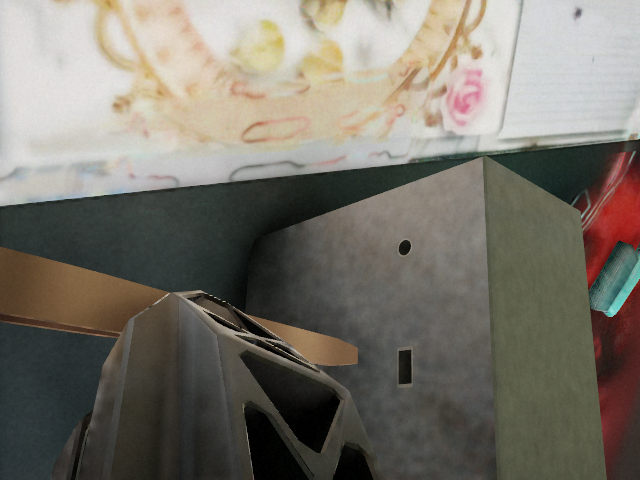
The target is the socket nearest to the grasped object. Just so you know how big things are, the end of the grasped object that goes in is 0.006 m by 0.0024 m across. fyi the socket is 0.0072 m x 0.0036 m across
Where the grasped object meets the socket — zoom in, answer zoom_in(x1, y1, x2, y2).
zoom_in(280, 280, 450, 450)
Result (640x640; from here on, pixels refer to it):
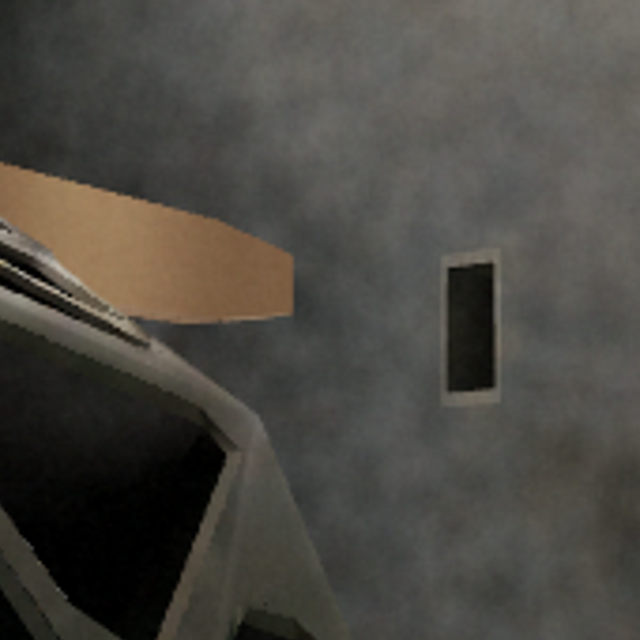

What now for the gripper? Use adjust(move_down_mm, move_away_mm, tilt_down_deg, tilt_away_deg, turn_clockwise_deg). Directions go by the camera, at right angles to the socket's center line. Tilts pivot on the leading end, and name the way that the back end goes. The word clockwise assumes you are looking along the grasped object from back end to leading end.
adjust(0.0, -2.9, 0, -1, 2)

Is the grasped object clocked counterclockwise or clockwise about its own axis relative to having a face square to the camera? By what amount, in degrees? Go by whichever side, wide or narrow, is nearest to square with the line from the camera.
Counterclockwise, 15 degrees
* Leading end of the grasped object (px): (276,287)
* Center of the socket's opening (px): (470,327)
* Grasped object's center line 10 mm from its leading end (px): (139,259)
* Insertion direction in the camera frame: [0.73, 0.26, 0.63]
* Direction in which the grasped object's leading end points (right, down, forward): [0.75, 0.25, 0.62]
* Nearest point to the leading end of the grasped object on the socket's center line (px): (313,295)
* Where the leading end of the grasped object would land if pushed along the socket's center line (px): (433,319)
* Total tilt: 1 degree
